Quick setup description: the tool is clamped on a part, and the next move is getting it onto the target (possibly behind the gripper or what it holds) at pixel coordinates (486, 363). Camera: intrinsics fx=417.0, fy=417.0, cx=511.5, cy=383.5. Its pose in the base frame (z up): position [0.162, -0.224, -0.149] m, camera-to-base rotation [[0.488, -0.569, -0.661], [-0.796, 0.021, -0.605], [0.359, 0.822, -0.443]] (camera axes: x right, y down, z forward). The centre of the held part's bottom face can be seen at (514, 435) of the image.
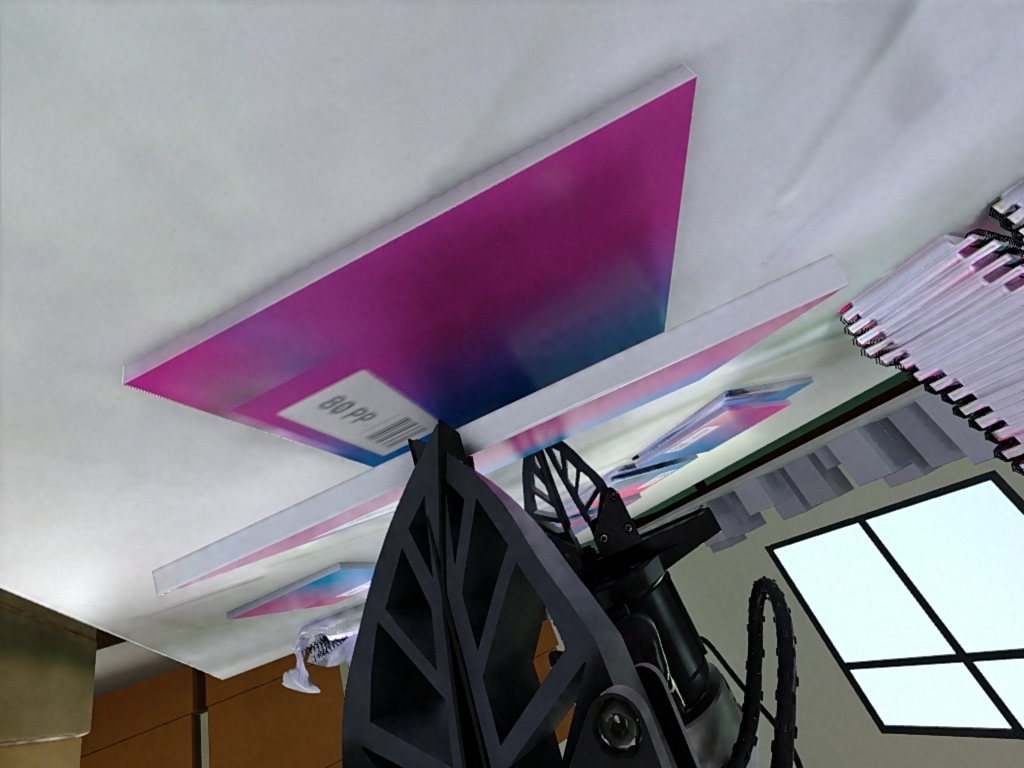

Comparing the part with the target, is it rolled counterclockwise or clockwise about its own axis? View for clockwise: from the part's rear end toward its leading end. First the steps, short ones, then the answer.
Across its leading end, its midline runs from (335, 516) to (729, 338)
Matched to the target, that would run from (325, 519) to (724, 343)
So it's rolled about 5° counterclockwise
Answer: counterclockwise

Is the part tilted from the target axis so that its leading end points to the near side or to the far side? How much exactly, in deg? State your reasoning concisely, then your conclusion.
Leading end at (514, 435)
10 mm back along its center line: (523, 457)
If it were straight, that would be at (522, 456)
The difference has a component of 1.7 px to the far side
At about 0.66 px/mm, that's 1.7 / 0.66 = 2.6 mm
Its rear end leans asin(2.6 / 10) = 15° that way, so its leading end points to the near side
Answer: 15° to the near side

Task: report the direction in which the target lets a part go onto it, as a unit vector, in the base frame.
[0.00, 0.00, -1.00]

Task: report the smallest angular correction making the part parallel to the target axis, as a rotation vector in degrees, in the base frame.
[-10, 11, 0]

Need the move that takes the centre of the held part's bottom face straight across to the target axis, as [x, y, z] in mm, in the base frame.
[0.2, -0.7, 0.0]

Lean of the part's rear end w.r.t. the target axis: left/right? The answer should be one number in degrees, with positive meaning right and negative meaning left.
0

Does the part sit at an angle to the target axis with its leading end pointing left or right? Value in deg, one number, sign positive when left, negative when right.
0

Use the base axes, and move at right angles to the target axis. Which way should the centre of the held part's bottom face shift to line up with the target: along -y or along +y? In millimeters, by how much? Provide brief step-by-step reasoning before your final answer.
Move right ≈ 0.6 mm, along [0.64, -0.77, 0.00]
Move to the far side ≈ 0.3 mm, along [-0.77, -0.64, 0.00]
y: 0.6 × -0.77 + 0.3 × -0.64 = -0.7 mm
Answer: 0.7 mm -y

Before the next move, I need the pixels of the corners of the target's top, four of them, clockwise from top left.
(120, 385), (698, 74), (662, 353), (402, 477)

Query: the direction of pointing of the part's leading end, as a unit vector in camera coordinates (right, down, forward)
[-0.39, -0.90, 0.20]

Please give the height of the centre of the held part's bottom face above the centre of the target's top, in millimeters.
39.9

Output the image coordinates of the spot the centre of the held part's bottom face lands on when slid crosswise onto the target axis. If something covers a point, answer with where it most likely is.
(516, 435)

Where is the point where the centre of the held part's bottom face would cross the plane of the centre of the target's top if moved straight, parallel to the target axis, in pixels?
(484, 364)

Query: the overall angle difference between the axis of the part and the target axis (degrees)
15
